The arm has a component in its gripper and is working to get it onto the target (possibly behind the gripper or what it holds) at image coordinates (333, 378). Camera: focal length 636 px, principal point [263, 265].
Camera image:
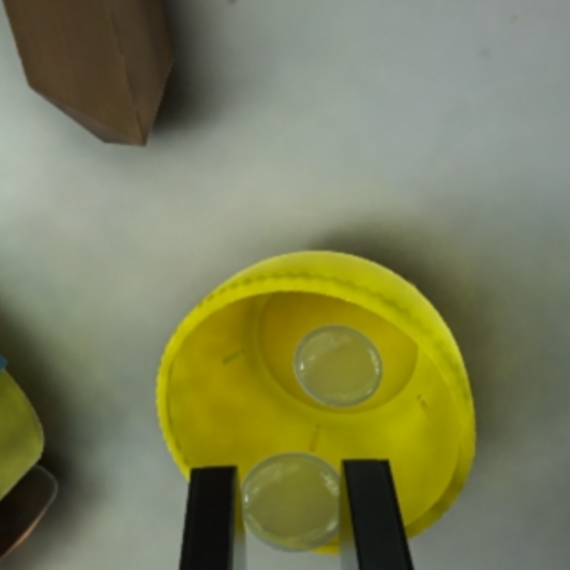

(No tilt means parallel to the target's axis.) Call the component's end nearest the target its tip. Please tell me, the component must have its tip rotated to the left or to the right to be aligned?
To the right.
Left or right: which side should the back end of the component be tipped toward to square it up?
Left
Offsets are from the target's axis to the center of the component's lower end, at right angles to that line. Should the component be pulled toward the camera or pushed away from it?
pulled
